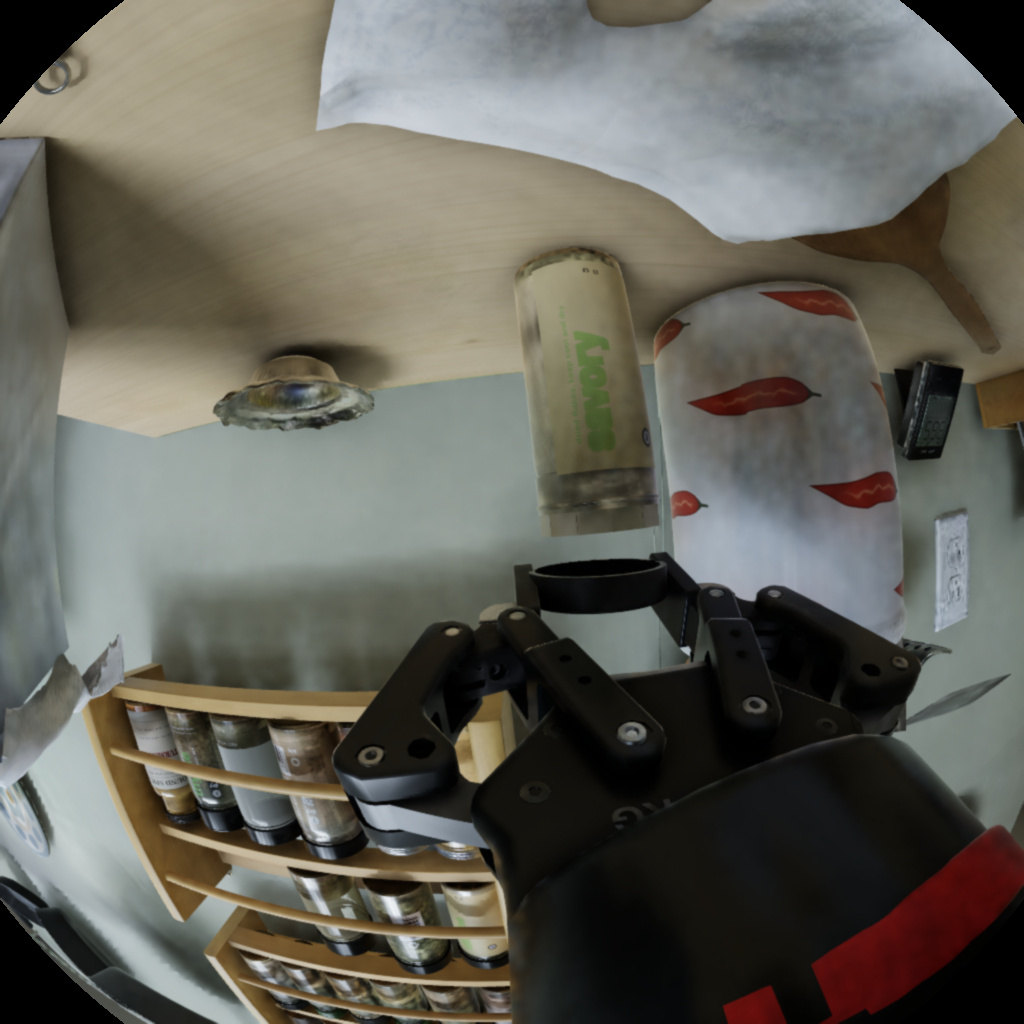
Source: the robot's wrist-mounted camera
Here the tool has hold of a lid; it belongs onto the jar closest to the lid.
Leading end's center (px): [597, 566]
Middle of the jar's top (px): [601, 530]
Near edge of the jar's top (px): [601, 533]
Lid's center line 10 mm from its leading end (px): [598, 594]
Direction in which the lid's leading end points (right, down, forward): [-0.06, -1.00, 0.01]
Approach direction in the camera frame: [-0.10, -0.99, 0.02]
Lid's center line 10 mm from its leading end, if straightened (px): [599, 594]
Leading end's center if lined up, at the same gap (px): [604, 564]
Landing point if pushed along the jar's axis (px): [594, 531]

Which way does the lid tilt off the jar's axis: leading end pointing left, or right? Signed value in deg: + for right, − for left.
2
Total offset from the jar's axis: 5.4 mm
